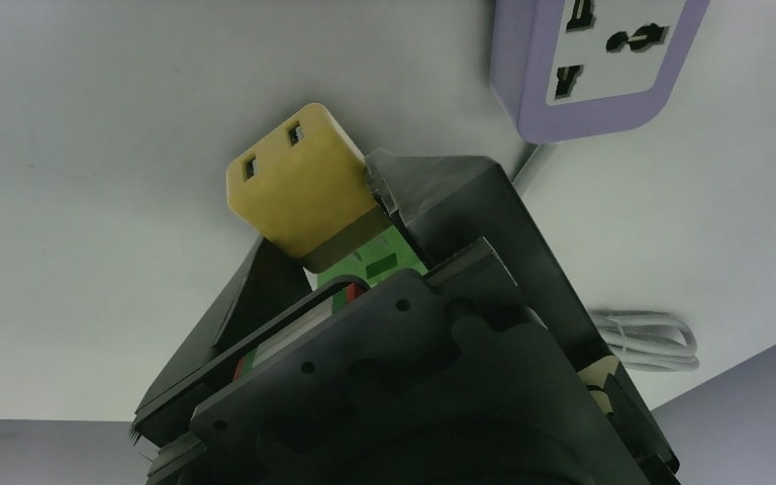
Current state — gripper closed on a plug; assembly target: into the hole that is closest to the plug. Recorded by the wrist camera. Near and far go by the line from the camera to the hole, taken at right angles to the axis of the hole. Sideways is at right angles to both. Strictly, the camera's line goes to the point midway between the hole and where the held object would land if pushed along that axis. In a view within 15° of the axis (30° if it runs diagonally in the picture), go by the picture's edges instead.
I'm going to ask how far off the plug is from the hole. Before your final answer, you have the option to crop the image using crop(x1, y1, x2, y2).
crop(300, 180, 430, 310)
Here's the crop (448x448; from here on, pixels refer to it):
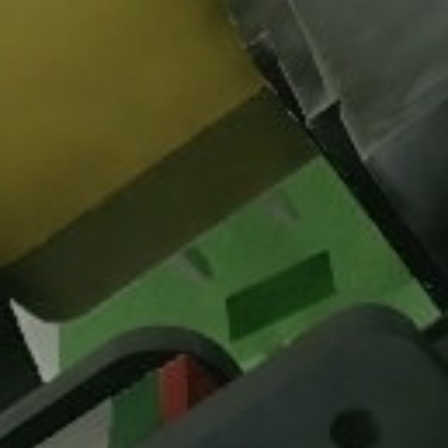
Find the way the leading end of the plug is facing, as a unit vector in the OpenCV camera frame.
[0.49, 0.53, 0.69]
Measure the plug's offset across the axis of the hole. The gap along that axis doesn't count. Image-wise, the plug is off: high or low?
High
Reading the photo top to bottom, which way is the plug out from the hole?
Toward the top
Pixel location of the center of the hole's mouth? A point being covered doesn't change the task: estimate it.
(279, 296)
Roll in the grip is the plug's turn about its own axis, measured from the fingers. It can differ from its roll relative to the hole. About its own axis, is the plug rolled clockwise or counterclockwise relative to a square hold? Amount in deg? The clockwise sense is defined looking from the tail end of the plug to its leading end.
1 degree clockwise
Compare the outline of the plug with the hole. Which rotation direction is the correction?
Clockwise
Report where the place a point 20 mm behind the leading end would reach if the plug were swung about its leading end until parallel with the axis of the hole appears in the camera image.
(155, 151)
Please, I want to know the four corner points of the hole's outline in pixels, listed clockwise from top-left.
(224, 298), (327, 248), (336, 293), (230, 343)
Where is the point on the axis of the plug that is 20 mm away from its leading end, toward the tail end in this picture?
(157, 152)
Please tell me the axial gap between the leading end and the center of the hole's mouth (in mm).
9
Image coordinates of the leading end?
(250, 246)
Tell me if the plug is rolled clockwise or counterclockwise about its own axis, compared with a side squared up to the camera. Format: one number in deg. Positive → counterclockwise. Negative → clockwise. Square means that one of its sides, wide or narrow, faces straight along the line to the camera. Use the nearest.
-16
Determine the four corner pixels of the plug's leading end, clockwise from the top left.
(197, 263), (292, 199), (305, 227), (208, 293)
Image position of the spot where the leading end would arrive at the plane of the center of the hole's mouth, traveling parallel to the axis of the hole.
(287, 283)
